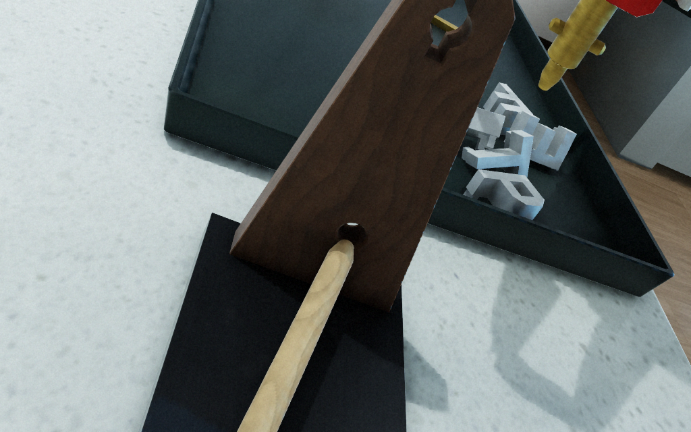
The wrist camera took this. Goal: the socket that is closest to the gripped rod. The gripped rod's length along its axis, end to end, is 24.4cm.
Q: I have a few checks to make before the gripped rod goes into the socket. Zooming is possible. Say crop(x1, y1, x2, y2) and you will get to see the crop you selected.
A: crop(280, 230, 390, 340)
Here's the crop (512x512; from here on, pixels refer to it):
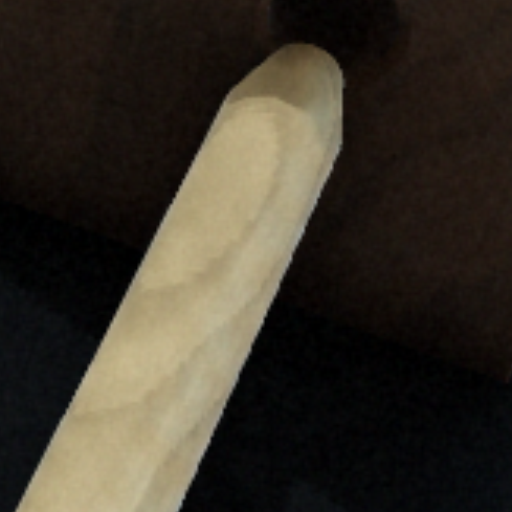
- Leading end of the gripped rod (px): (305, 75)
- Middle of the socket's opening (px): (334, 26)
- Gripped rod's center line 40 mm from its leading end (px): (114, 475)
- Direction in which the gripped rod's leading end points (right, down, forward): [0.27, -0.52, 0.81]
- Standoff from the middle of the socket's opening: 2.0 mm

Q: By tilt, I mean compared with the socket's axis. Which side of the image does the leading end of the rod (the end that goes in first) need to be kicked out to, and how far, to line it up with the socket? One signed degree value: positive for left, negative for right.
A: 13.2°

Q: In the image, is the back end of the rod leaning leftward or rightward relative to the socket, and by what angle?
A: Leftward, 13.2°

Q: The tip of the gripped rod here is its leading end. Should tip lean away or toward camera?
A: toward

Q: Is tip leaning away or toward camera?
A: away

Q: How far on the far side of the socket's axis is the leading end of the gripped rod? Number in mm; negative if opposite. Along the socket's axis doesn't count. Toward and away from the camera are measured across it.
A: +2.6
